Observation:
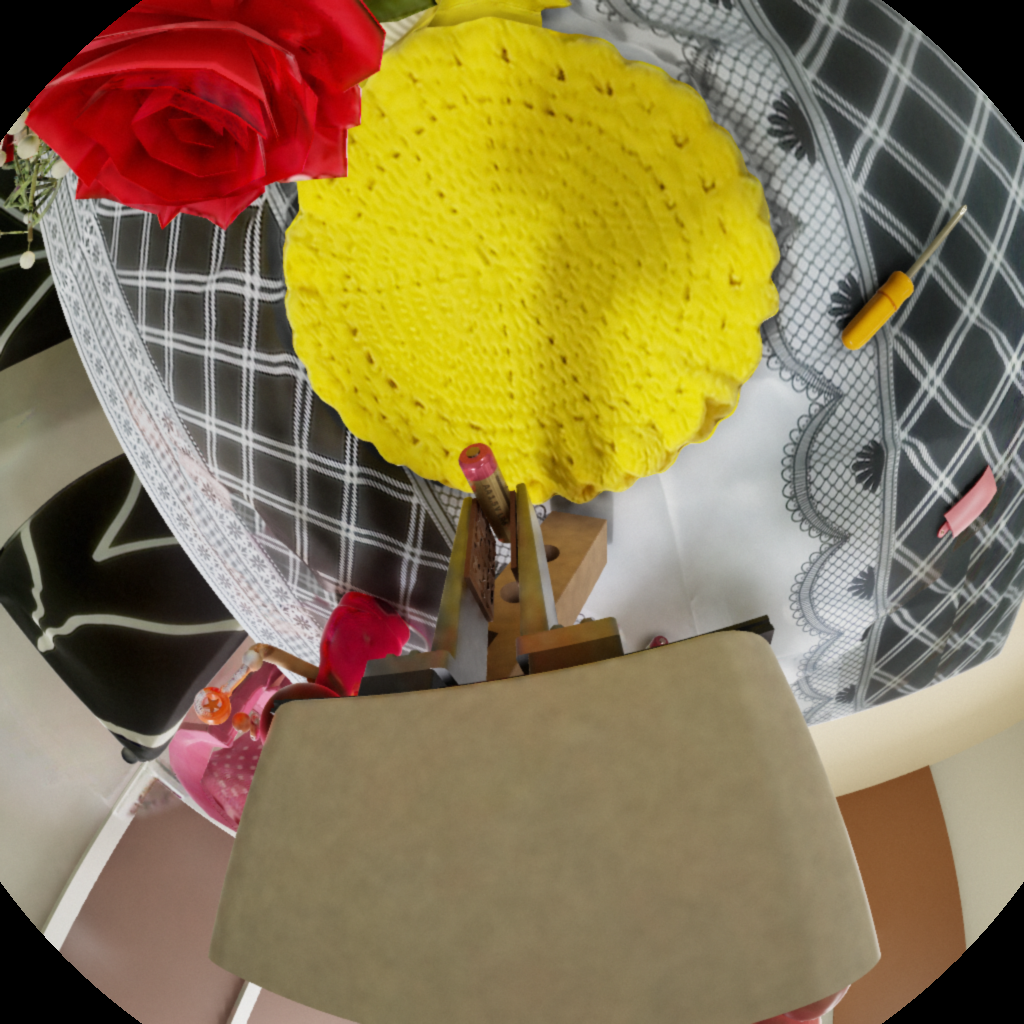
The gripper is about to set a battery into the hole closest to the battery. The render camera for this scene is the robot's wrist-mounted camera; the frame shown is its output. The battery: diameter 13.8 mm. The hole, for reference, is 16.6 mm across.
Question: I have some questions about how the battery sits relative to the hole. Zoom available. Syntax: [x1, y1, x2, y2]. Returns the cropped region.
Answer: [400, 360, 660, 620]
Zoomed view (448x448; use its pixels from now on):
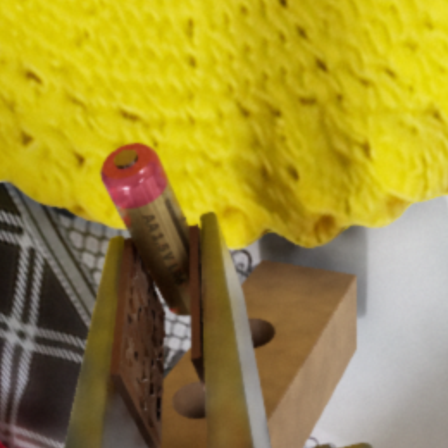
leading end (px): x=191, y=296
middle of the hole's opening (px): x=200, y=399
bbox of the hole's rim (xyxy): [171, 381, 228, 418]
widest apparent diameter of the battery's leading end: 52 px
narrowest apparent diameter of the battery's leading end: 38 px
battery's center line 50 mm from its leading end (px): x=125, y=157
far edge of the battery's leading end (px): x=187, y=278
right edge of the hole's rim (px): x=228, y=395
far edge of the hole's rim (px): x=197, y=381
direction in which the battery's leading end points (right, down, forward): [0.29, 0.64, 0.71]
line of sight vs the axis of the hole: 50°
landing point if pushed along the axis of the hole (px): x=206, y=398

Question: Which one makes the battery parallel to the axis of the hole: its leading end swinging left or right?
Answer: left

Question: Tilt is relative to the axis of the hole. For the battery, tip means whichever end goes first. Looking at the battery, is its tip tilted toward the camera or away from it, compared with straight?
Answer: away

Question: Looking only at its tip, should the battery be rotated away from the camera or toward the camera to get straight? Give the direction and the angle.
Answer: Toward the camera, 17°
